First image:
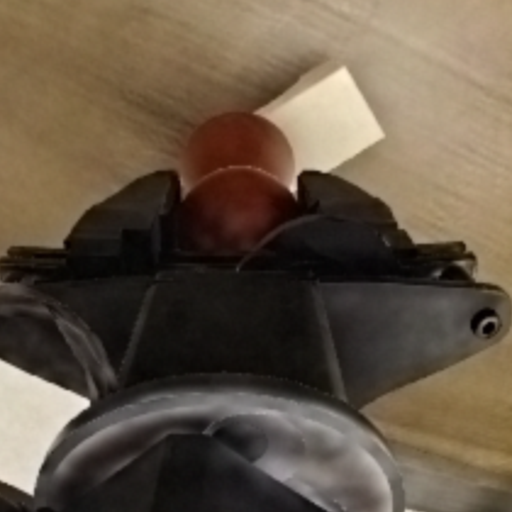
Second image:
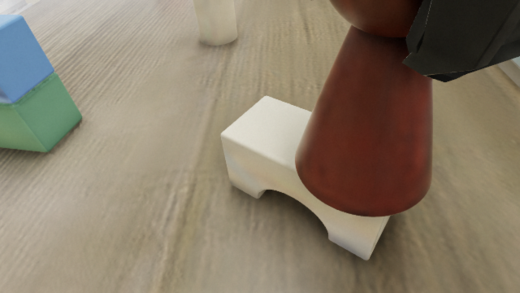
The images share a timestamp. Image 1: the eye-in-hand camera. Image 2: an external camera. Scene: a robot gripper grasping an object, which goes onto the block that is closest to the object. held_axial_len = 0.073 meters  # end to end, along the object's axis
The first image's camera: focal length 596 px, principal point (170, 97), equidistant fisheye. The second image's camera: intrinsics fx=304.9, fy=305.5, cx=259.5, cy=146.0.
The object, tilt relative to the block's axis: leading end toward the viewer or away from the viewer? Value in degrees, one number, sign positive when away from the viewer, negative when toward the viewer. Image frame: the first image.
0.1

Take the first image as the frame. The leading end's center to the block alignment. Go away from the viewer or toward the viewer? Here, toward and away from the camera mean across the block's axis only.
toward

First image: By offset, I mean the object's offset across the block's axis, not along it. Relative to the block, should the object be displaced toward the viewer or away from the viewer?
Toward the viewer

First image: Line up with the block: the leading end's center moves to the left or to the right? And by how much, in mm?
19 mm right

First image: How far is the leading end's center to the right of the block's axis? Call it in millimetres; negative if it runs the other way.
-19

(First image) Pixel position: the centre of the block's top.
(289, 148)

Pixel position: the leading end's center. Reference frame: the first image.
(237, 166)

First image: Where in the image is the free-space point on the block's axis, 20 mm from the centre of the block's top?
(295, 164)

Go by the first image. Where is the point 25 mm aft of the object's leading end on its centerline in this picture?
(238, 189)

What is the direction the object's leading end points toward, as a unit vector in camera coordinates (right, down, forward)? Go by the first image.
[0.10, -0.16, 0.98]

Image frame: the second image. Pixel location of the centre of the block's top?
(313, 140)

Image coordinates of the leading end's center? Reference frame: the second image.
(359, 164)

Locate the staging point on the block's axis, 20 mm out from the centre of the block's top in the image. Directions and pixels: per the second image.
(317, 92)

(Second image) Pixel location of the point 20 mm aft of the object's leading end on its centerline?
(371, 110)

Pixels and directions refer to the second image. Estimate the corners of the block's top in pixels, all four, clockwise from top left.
(218, 133), (265, 94), (418, 148), (387, 212)

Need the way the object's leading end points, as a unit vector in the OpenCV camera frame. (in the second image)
[0.07, 0.72, 0.69]

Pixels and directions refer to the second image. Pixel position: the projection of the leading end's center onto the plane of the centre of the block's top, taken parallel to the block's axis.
(357, 171)

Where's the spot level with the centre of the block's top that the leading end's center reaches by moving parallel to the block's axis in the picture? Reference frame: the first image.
(237, 164)

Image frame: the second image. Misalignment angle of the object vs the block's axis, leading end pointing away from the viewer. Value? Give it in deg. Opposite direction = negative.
-0.4

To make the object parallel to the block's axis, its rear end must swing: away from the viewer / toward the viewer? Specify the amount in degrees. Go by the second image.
0.4° toward
